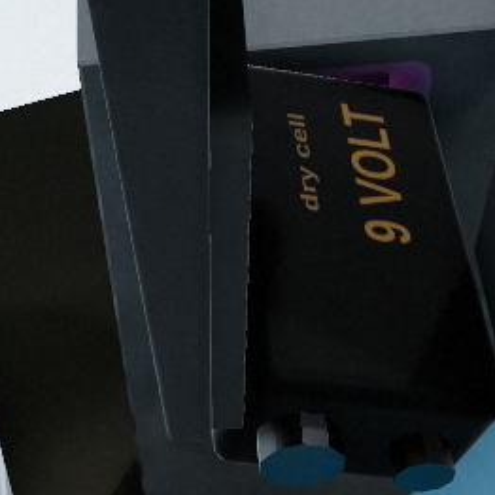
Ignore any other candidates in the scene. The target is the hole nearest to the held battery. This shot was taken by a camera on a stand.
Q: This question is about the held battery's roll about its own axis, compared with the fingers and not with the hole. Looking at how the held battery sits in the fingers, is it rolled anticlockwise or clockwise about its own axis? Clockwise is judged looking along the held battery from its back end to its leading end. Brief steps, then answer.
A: Across its leading end, its midline runs from [204, 105] to [402, 134]
Square in the fingers, that would run from [200, 127] to [410, 113]
So it's rolled about 17° clockwise
Answer: Clockwise
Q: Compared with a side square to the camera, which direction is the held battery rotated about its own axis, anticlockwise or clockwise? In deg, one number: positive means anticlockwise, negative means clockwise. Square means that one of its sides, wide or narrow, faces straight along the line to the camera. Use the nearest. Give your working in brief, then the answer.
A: Across its leading end, its midline runs from [204, 105] to [402, 134]
Square to the camera, that would run from [201, 139] to [411, 100]
So it's rolled about 26° clockwise
Answer: -26
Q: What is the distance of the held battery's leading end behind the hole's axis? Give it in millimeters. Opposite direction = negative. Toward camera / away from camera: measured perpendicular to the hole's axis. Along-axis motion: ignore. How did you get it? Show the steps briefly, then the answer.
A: Leading end at [304, 120], hole at [300, 131]
Gap along the axis ≈ 0.6 mm
Pushed straight in, it lands at [304, 117]
Its miss has a component of 13.3 px toward the viewer
Scale that way ≈ 5.65 px/mm
Offset = 13.3 / 5.65 = 2.4 mm
Answer: -2.4
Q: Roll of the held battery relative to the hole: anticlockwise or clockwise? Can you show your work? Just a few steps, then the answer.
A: Across its leading end, its midline runs from [204, 105] to [402, 134]
Matched to the hole, that would run from [200, 129] to [410, 111]
So it's rolled about 18° clockwise
Answer: Clockwise
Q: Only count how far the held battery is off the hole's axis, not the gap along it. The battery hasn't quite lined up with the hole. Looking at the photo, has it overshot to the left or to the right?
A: It has overshot to the right.
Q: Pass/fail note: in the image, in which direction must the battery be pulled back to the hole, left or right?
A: Left
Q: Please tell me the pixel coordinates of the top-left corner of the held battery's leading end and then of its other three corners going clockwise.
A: [224, 54], [430, 86], [376, 179], [185, 152]
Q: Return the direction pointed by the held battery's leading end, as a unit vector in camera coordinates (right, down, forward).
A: [0.00, -0.79, 0.62]
